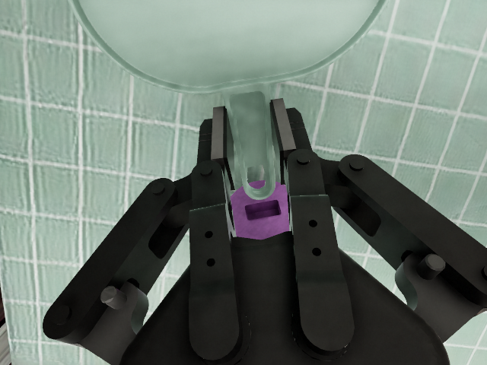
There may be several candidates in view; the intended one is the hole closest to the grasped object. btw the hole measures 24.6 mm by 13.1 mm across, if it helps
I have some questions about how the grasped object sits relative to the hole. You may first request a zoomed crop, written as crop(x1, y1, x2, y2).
crop(180, 90, 340, 250)
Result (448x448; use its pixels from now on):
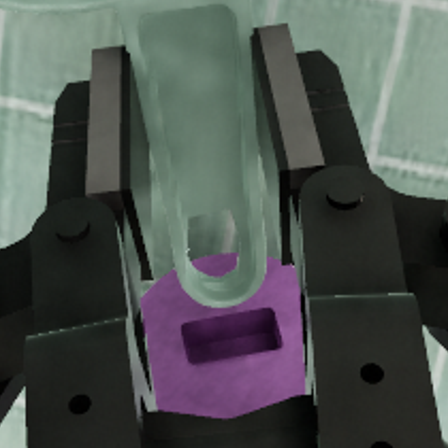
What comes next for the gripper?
Swing the grasped object's rear end 4 deg to the near side, pivoting on its leading end. Turn it 5 deg counterclockwise, as seen from its rear end. Then guide it straight in.
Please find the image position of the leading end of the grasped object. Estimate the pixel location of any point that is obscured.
(224, 296)
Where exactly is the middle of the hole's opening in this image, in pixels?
(230, 335)
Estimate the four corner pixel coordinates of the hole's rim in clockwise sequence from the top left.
(179, 323), (273, 306), (284, 348), (187, 366)
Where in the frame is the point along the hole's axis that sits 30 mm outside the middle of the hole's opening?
(221, 261)
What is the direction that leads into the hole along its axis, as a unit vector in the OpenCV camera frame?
[0.13, 0.63, 0.77]
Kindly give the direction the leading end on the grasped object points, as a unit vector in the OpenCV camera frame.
[0.14, 0.68, 0.72]
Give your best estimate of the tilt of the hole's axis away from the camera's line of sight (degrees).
34 deg
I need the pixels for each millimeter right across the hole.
4.0
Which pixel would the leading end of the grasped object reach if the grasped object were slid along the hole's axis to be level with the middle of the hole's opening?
(230, 335)
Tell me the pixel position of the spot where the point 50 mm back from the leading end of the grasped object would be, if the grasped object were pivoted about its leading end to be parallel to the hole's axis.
(203, 140)
